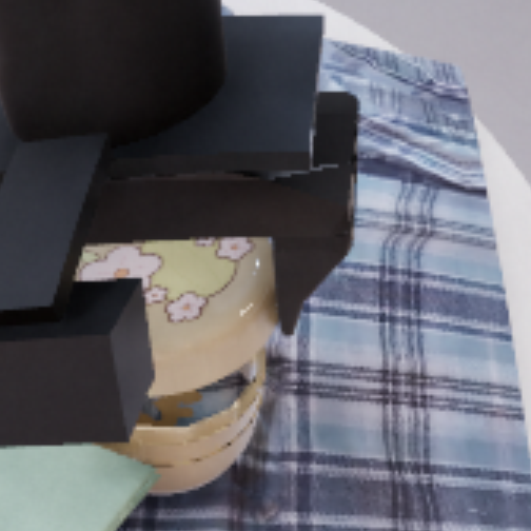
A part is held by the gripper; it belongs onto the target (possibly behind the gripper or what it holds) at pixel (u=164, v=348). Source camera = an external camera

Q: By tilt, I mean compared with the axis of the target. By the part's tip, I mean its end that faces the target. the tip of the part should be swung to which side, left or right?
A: left

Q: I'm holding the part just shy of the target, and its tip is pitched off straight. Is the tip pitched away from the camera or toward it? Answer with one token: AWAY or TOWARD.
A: TOWARD

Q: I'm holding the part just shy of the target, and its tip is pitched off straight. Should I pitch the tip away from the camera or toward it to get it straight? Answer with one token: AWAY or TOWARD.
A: AWAY

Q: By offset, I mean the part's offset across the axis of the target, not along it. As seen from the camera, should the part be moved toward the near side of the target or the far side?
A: near
